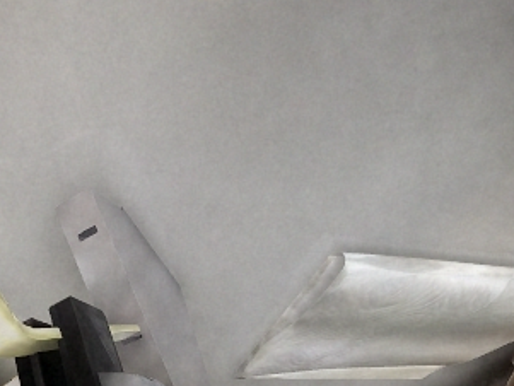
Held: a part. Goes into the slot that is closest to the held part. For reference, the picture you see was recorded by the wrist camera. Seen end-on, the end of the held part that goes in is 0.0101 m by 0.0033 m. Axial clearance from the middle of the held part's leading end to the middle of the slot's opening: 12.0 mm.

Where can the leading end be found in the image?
(130, 332)
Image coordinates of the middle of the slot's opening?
(131, 337)
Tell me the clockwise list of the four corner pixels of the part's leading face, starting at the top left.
(119, 333), (137, 324), (141, 330), (122, 340)
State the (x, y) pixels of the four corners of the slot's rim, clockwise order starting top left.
(119, 338), (139, 329), (142, 337), (122, 346)
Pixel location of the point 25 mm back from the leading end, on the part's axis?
(109, 334)
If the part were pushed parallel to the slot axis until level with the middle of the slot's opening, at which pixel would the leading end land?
(138, 331)
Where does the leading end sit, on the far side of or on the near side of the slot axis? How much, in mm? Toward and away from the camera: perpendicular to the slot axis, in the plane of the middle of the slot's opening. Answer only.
4 mm to the near side
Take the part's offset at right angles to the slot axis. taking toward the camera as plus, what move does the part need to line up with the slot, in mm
-4 mm
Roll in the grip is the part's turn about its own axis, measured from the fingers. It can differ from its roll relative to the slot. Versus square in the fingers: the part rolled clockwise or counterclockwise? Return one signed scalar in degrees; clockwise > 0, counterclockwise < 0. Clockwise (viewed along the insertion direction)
-2
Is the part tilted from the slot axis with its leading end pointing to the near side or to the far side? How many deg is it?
1° to the far side
